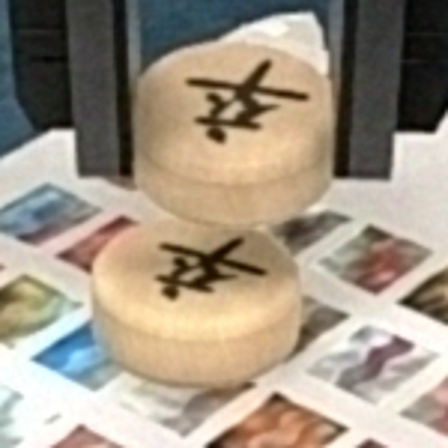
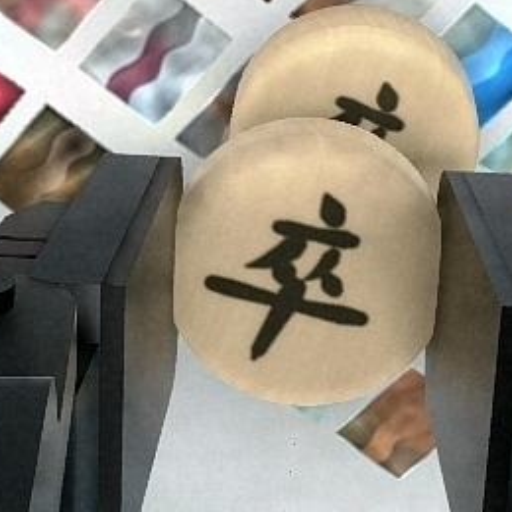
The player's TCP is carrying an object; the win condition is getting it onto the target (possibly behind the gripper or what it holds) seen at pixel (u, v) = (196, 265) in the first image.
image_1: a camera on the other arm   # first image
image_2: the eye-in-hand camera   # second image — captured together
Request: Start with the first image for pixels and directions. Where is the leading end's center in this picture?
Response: (233, 164)
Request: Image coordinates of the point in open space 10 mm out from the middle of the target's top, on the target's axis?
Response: (198, 193)
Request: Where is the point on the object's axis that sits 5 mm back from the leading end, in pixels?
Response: (233, 132)
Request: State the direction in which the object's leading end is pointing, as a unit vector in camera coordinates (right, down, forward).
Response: [0.02, 0.84, 0.54]
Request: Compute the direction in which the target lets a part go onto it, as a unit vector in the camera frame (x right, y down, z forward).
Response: [-0.01, 0.92, 0.38]
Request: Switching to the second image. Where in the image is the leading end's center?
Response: (306, 243)
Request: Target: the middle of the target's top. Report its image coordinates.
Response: (353, 151)
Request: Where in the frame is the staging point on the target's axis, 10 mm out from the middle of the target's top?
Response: (353, 197)
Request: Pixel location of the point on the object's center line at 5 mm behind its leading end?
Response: (306, 261)
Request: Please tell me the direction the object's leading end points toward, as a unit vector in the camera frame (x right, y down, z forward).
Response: [0.04, -0.28, 0.96]
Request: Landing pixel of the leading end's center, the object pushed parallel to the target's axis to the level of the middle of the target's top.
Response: (309, 188)
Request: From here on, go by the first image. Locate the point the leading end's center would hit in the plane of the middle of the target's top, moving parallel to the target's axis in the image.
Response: (231, 246)
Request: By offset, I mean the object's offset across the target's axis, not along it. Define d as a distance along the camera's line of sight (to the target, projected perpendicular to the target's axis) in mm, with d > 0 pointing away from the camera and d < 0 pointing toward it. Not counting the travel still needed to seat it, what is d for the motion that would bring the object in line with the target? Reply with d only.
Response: -4.5
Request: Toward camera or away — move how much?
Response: 4.5 mm toward the camera.
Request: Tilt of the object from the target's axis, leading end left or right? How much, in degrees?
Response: Right, 1°
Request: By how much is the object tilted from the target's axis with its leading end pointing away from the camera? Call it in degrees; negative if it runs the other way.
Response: 10
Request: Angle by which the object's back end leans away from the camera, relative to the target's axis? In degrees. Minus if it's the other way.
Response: -10
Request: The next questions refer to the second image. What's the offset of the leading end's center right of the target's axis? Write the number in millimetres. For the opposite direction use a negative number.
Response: -4.3
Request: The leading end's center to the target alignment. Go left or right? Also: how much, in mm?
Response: Right, 4.3 mm
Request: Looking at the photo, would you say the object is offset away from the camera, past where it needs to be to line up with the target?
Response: Yes
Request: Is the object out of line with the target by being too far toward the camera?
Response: No
